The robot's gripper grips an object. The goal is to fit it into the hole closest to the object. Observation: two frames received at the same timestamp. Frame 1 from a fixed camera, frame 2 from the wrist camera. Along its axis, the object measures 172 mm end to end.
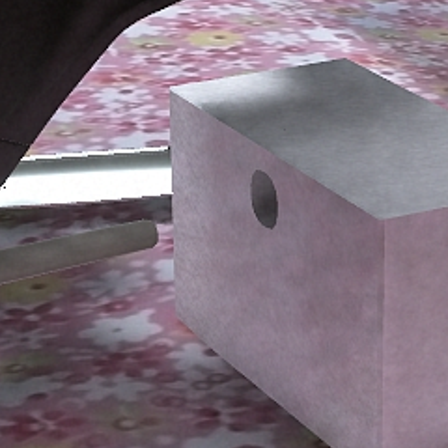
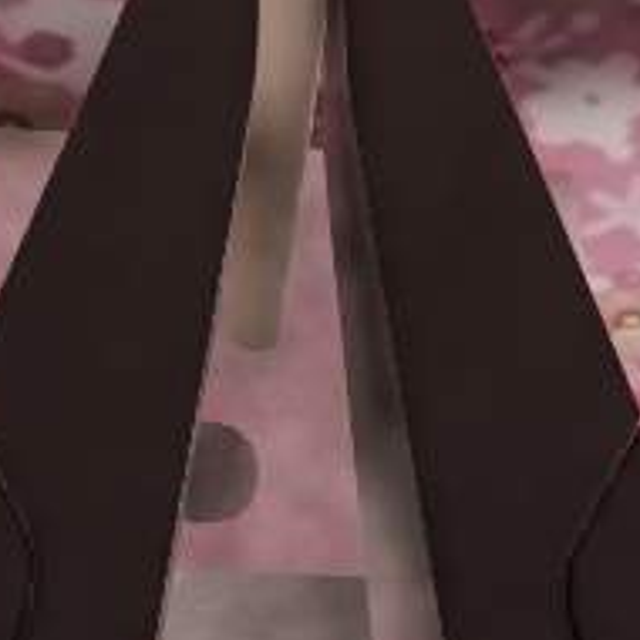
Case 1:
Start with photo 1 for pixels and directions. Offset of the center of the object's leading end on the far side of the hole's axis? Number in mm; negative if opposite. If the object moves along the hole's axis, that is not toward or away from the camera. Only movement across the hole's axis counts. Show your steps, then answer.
Photo 1: leading end at [152, 232], hole at [264, 199]
Photo 2: leading end at [254, 331], hole at [203, 470]
Let g be the gap along the axis, d the offset away from photo 1's camera, and s the offset downward in photo 1
s ≈ 1.8 mm
In photo 1 it looks 17.9 mm out along the axis: 0.9 g + 0.43 d = 17.9
In photo 2 it looks 1.9 mm across the axis (right is positive): 0.85 d - 0.52 s = 1.9
Solving: g = 18.3 mm, d = 3.3 mm
Answer: 3.3
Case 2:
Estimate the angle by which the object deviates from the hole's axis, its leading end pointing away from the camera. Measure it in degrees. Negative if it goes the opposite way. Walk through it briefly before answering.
If it were straight, the object would be seen about 68° from end-on
It's seen about 65° from end-on
Its rear end leans 68 - 65 = 3° nearer to the camera, so its leading end points further from the camera
Answer: 3
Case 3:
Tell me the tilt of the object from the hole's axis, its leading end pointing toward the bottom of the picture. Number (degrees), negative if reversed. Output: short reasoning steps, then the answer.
Leading end at [152, 232]
20 mm back along its center line: [35, 258]
If it were straight, that would be at [32, 256]
The difference has a component of 3.2 px toward the bottom of the picture
At about 6.64 px/mm, that's 3.2 / 6.64 = 0.5 mm
Its rear end leans asin(0.5 / 20) = 1° that way, so its leading end points toward the top of the picture
Answer: -1
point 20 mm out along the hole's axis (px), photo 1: [148, 221]
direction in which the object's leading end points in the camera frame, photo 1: [0.87, -0.20, 0.46]
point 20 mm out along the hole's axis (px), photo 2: [225, 351]
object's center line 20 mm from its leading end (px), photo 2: [268, 184]
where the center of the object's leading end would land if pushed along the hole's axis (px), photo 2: [231, 440]
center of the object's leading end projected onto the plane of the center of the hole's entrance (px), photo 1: [257, 212]
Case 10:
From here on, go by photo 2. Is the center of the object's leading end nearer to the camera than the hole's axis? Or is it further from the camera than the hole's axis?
further
